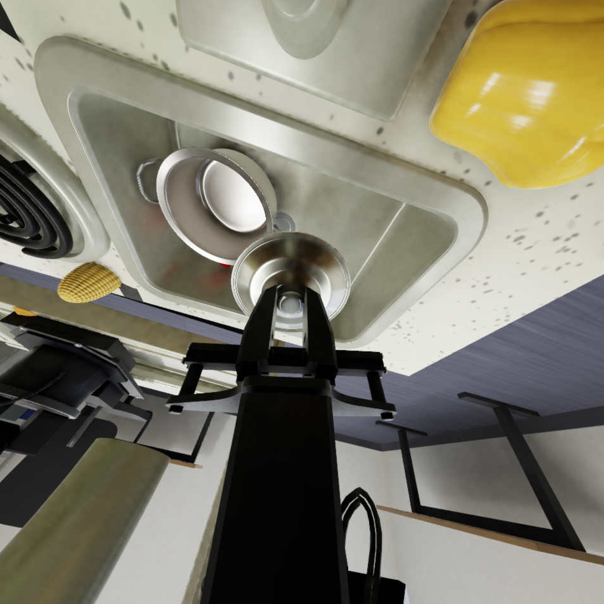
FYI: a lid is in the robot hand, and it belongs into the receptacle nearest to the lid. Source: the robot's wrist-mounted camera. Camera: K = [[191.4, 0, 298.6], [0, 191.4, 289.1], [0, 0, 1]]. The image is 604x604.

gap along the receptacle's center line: 20.5 mm
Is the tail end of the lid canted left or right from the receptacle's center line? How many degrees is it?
right, 5 deg
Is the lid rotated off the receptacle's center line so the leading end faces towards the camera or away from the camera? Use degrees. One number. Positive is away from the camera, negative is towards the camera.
13
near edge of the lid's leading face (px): (313, 235)
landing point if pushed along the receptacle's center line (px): (295, 272)
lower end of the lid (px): (291, 289)
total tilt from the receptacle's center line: 14 deg
